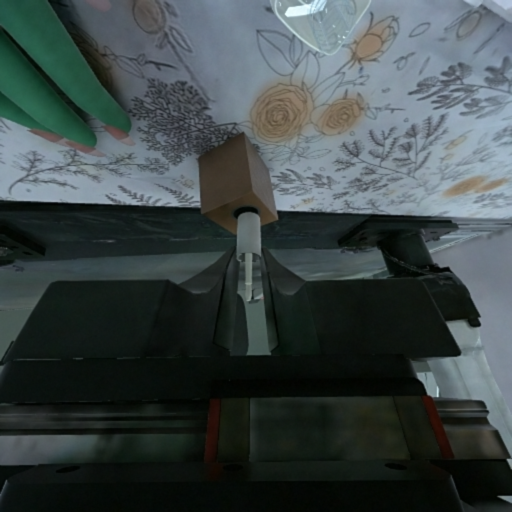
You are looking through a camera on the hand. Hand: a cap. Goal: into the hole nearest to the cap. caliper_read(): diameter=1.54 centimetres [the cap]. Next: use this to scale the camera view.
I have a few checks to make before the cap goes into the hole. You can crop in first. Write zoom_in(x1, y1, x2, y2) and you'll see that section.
zoom_in(200, 180, 320, 300)
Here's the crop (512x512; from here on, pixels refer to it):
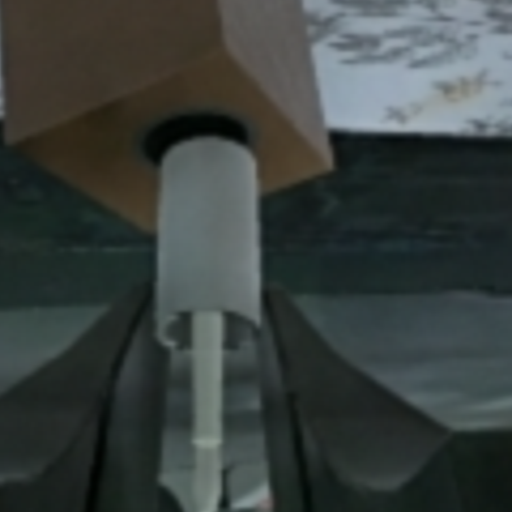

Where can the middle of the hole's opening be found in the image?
(195,143)

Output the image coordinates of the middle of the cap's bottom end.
(208,164)

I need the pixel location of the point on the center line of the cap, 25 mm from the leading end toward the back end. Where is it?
(208,300)

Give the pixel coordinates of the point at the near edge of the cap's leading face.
(205,134)

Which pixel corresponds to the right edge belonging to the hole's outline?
(249,136)

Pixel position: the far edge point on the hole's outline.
(199,169)

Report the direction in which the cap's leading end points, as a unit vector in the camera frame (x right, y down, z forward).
[-0.01, -0.90, 0.44]

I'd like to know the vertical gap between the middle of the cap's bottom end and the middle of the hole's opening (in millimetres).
5 mm

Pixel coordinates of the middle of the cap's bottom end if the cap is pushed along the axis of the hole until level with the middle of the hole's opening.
(205,136)

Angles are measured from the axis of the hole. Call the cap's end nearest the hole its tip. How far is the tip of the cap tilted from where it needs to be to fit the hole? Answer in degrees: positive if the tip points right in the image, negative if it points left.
+7°

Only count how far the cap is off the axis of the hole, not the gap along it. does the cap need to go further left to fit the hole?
yes

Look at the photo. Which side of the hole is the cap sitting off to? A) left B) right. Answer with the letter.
B

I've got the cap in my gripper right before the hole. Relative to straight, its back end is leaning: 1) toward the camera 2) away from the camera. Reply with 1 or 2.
1

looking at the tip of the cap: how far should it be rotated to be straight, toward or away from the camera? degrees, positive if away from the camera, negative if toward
-7°
